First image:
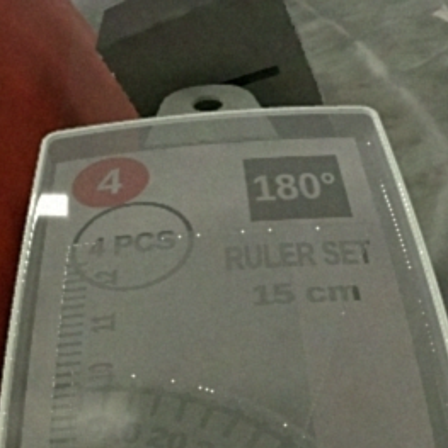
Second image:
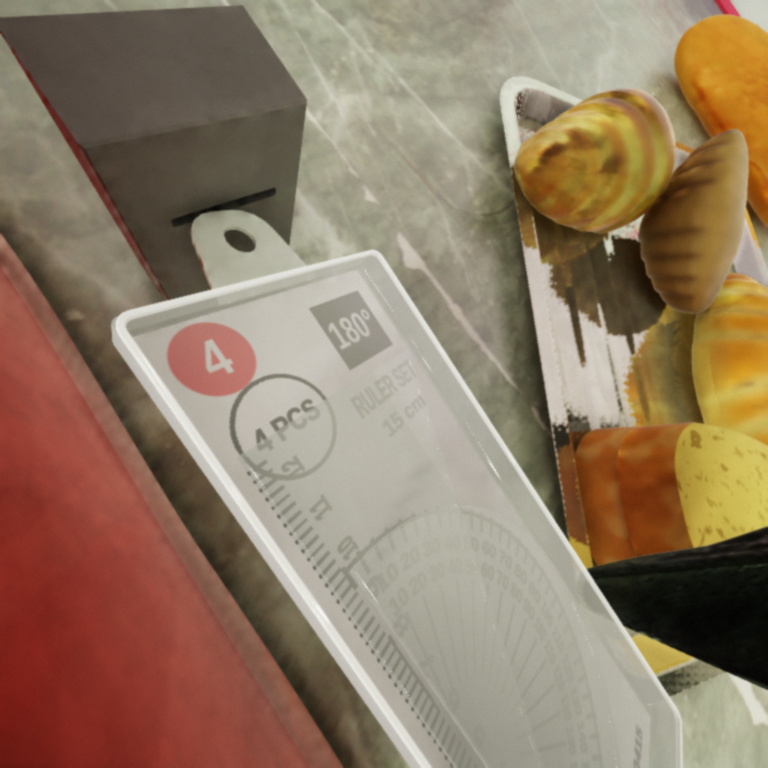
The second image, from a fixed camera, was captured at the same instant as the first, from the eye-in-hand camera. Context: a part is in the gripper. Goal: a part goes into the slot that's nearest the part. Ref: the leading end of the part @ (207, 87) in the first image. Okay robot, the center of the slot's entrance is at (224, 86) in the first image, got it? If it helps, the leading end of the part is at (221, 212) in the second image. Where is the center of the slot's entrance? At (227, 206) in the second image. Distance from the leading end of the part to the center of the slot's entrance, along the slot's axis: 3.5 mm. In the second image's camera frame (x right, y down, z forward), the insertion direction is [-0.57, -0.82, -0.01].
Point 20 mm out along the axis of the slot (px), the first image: (229, 130)
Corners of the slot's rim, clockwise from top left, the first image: (170, 101), (277, 64), (281, 73), (175, 109)
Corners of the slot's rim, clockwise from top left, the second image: (170, 219), (275, 187), (275, 195), (173, 227)
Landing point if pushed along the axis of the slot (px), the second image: (212, 200)
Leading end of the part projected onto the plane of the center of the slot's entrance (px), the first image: (206, 80)

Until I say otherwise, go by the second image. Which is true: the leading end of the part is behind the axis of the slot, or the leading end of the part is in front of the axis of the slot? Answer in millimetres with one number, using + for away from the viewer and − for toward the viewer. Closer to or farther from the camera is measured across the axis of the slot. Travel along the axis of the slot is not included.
-4.3

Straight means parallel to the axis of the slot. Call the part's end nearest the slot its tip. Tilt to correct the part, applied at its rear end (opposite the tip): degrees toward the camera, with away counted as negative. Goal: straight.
2°

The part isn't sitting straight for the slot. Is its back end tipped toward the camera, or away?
Away

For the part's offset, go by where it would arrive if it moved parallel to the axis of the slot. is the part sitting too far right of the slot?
no

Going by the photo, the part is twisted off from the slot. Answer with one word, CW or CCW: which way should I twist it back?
CCW

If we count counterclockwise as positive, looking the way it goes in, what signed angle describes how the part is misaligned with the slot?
-18°

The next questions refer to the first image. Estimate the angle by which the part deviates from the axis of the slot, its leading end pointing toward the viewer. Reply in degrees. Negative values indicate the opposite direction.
2

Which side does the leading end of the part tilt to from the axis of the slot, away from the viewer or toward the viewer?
Toward
